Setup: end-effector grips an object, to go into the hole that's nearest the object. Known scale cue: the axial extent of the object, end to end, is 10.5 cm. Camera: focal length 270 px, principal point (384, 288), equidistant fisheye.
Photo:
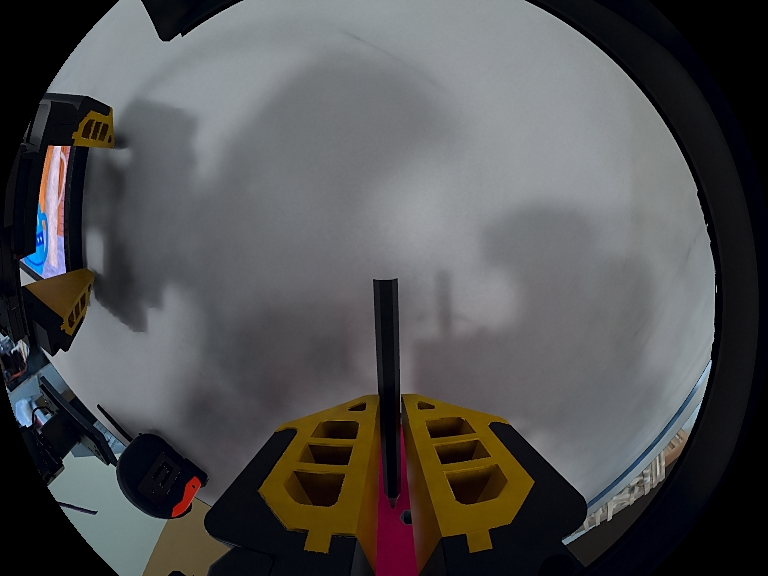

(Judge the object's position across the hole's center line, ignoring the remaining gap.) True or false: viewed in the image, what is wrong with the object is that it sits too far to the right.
False

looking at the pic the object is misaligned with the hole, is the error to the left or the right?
to the left

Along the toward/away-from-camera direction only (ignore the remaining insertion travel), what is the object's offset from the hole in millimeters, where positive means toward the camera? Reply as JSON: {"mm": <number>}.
{"mm": -2.7}

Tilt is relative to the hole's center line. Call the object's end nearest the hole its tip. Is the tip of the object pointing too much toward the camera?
Yes

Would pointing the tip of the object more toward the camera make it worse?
Yes

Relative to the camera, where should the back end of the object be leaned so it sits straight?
Toward the camera
